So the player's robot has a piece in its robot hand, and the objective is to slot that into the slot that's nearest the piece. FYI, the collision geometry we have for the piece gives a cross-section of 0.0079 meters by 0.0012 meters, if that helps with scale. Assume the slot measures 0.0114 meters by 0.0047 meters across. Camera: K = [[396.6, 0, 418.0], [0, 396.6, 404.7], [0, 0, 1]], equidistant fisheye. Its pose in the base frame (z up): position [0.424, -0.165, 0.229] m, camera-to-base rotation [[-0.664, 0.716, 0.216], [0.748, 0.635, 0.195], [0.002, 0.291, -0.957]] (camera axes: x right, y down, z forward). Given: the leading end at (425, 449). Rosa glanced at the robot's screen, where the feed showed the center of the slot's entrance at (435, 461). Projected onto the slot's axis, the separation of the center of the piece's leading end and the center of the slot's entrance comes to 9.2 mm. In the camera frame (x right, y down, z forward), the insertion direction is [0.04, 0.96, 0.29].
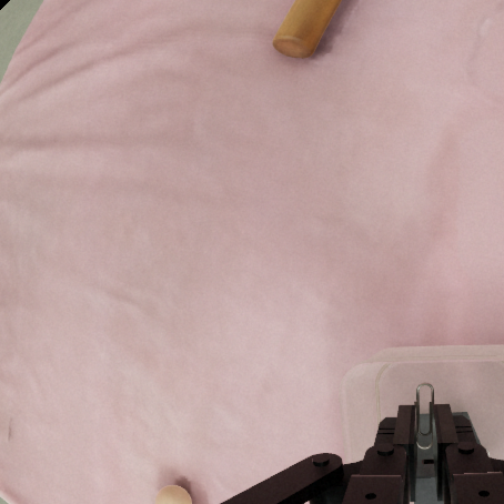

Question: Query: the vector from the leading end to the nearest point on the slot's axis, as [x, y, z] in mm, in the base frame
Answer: [-3.1, 3.3, -7.5]
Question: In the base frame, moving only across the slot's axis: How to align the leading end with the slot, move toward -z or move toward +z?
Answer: -z
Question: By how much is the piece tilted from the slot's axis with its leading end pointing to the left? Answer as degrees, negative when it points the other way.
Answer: 1
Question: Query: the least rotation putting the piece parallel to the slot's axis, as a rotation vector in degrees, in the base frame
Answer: [1, -1, 1]
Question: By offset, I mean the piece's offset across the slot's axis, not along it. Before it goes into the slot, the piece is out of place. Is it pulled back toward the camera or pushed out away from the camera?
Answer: Pulled back
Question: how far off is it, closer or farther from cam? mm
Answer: closer, 8 mm
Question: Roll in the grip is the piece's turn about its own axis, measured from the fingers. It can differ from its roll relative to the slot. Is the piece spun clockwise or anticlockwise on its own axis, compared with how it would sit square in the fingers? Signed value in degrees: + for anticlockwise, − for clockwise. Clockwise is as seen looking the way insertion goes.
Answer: 3
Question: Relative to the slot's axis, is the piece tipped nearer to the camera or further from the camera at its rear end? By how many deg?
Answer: 2° nearer
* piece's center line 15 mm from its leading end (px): (424, 415)
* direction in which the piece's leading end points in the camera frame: [0.02, 0.95, 0.32]
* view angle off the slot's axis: 65°
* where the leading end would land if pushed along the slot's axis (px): (425, 469)
